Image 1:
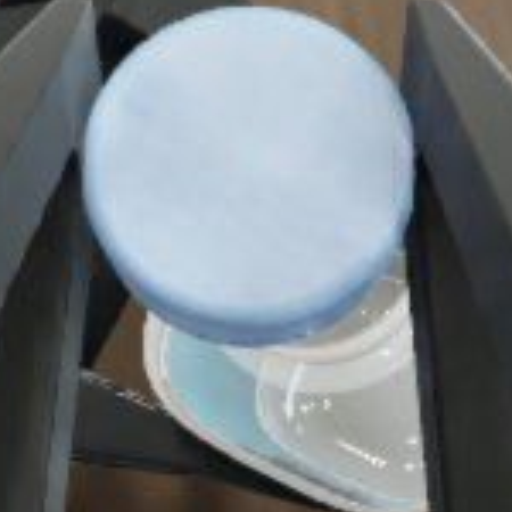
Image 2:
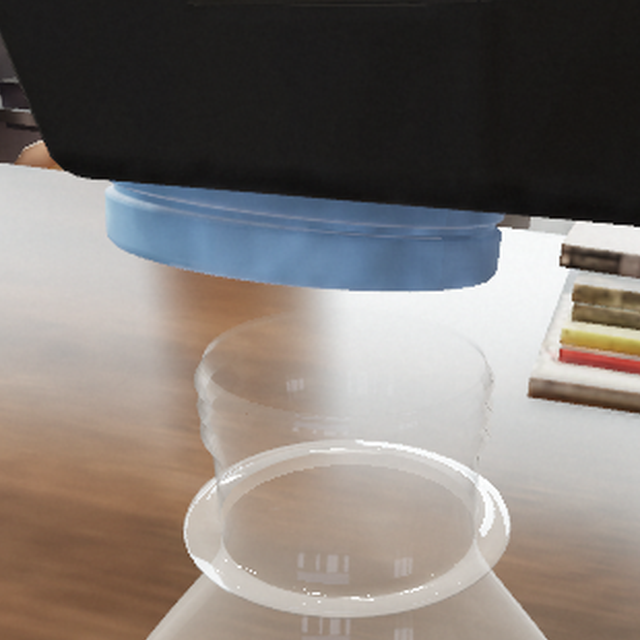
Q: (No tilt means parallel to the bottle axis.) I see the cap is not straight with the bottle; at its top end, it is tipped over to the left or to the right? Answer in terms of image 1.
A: It is tipped to the right.

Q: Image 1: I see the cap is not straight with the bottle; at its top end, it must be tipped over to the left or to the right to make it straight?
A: It must be tipped to the left.

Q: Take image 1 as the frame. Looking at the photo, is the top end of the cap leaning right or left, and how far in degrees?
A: Right, 9.2°

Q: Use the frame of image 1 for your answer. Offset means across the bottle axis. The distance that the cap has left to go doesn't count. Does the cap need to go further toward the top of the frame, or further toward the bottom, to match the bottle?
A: Further toward the bottom

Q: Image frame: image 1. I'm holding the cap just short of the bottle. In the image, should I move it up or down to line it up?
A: down

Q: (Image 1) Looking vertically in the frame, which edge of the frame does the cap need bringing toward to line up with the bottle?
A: The bottom edge

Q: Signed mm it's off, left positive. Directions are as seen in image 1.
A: 4.1 mm

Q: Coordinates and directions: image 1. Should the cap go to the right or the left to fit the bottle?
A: It should go to the right.
